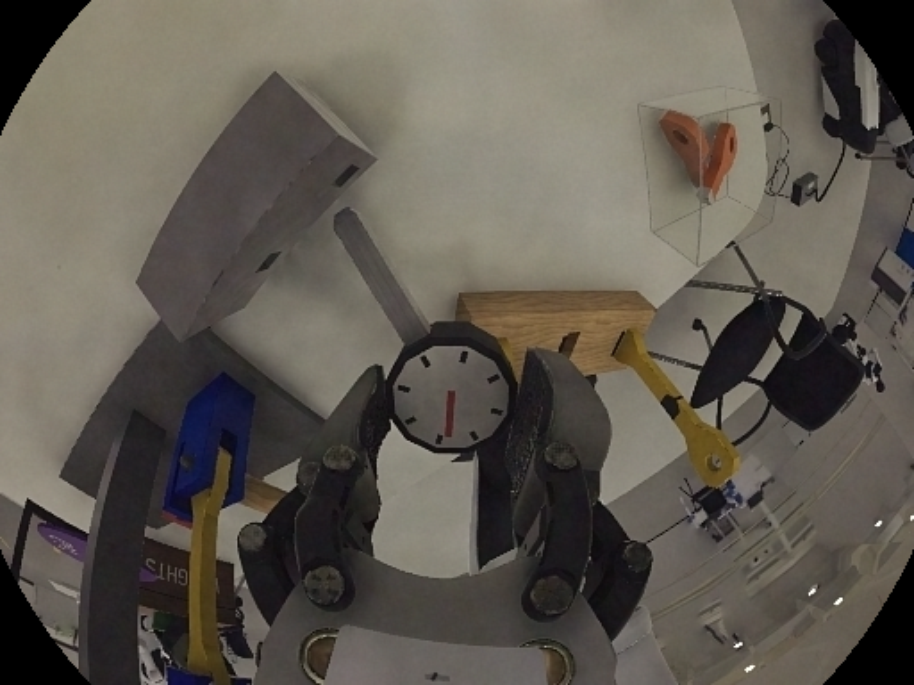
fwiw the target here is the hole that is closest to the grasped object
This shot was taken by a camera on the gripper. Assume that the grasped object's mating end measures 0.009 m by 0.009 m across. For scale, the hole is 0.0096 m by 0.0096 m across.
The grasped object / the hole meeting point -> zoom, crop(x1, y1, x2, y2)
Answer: crop(270, 150, 450, 330)
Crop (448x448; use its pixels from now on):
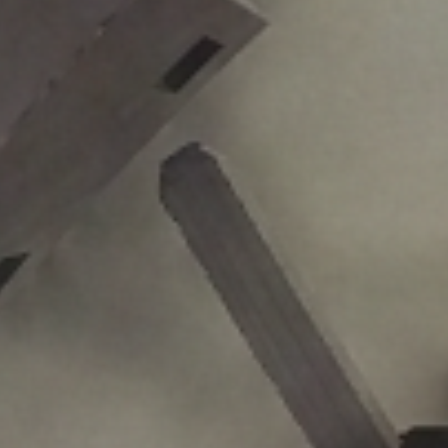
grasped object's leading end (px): (181, 153)
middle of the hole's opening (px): (189, 66)
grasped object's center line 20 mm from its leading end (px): (255, 277)
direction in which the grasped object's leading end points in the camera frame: [-0.50, -0.83, -0.25]
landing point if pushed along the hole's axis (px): (144, 112)

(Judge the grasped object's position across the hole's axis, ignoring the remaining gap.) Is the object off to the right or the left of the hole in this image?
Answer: The left

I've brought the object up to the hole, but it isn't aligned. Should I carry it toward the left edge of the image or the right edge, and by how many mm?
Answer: The right edge, 8.5 mm

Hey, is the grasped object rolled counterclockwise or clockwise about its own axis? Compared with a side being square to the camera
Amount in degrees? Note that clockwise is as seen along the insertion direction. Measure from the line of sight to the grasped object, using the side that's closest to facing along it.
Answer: Can't tell exactly from this view: probably between 2° clockwise and 29° counterclockwise. A closer look or another angle would help.

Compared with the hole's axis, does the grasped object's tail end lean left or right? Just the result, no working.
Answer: left

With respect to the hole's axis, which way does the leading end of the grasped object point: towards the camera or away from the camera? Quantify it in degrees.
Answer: 1° away

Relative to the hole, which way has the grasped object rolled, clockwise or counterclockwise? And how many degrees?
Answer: Hard to tell from this view: probably between 12° clockwise and 19° counterclockwise. A closer look or another angle would help.
